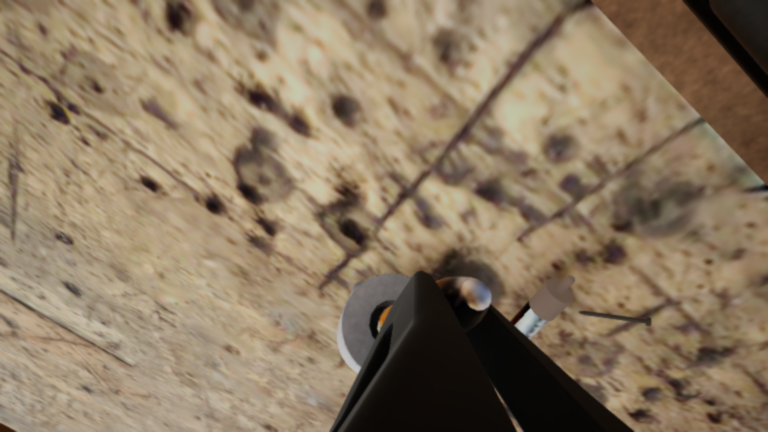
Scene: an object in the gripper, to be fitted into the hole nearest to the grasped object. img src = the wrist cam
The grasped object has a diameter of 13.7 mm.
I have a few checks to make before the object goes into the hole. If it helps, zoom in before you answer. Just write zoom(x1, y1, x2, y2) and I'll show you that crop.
zoom(350, 280, 490, 420)
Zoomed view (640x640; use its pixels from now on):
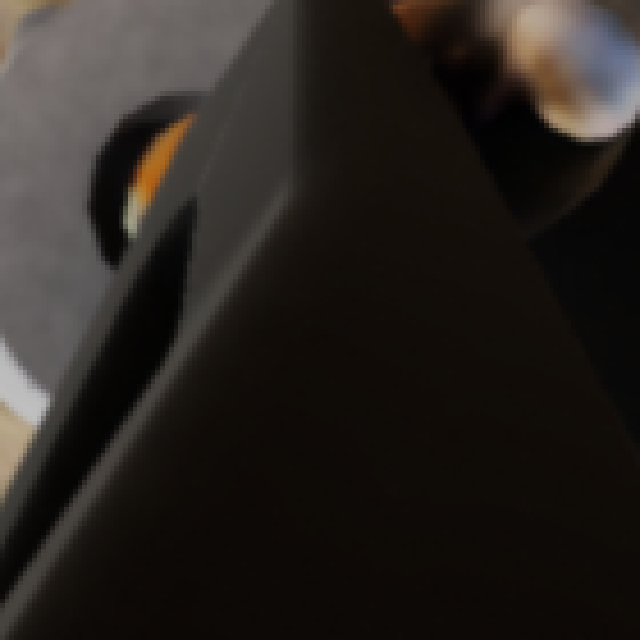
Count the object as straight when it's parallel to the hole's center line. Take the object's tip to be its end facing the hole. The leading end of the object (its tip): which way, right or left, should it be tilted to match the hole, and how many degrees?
Right, 8.7°
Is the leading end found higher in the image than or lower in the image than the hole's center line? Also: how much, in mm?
Lower, 1.6 mm
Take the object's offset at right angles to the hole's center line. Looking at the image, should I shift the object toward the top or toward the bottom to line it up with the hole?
Shift it toward the top of the image.
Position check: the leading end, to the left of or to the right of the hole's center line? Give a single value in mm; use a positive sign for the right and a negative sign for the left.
0.6
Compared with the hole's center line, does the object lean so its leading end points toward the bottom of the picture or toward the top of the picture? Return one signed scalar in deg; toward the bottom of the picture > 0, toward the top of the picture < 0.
1.1
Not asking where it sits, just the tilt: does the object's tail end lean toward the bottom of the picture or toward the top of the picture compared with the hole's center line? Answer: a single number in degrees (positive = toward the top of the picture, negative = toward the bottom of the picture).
1.1
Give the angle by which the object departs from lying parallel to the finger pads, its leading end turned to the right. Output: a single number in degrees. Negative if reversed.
0.9
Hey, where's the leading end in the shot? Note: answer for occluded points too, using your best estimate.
(221, 217)
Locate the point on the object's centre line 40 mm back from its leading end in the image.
(509, 109)
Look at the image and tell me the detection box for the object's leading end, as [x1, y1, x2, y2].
[124, 114, 315, 324]
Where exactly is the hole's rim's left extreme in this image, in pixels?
(87, 199)
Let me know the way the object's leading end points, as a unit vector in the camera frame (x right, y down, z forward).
[-0.30, 0.37, 0.88]
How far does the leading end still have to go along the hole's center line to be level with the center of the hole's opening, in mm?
Unclear when looking along the axis: about 0 to 12 mm. A look from the side would help.
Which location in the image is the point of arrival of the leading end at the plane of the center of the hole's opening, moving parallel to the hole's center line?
(206, 225)
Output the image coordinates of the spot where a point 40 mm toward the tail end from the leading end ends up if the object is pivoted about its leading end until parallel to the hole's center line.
(383, 122)
